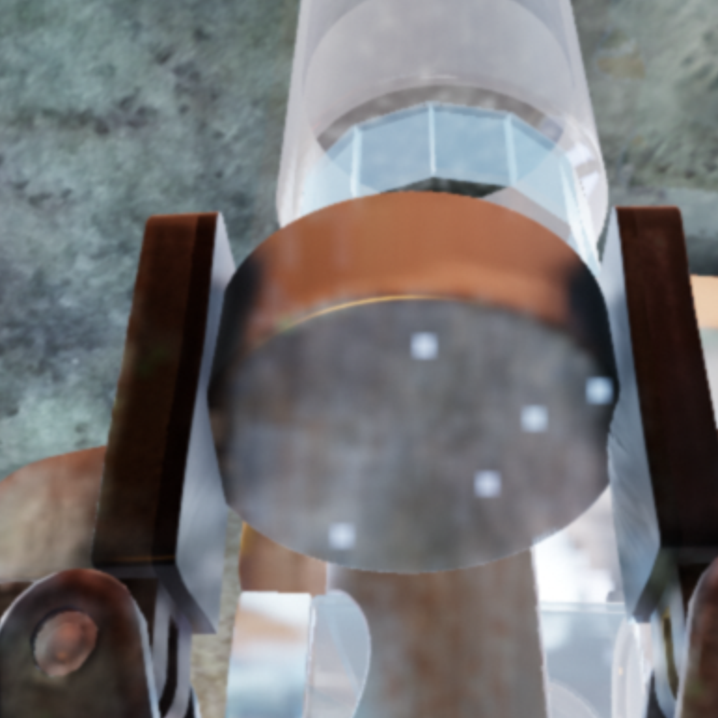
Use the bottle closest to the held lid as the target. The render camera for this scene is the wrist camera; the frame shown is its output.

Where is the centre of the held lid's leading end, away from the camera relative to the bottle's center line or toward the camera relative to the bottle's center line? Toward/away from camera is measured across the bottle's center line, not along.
Toward
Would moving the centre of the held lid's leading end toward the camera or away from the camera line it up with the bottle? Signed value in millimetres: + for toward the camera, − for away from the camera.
-3.3
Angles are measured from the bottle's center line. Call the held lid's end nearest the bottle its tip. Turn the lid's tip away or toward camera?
toward
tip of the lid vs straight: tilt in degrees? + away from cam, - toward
+2°
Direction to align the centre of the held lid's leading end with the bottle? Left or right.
Right
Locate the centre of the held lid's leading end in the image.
[414, 342]
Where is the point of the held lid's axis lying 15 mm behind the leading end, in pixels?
[415, 448]
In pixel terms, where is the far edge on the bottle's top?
[447, 389]
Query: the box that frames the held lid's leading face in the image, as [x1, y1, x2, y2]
[215, 187, 608, 467]
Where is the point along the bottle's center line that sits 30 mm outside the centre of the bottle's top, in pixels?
[454, 497]
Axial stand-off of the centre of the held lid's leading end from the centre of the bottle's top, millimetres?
11.7 mm
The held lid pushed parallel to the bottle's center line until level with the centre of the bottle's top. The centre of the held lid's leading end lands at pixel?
[413, 268]
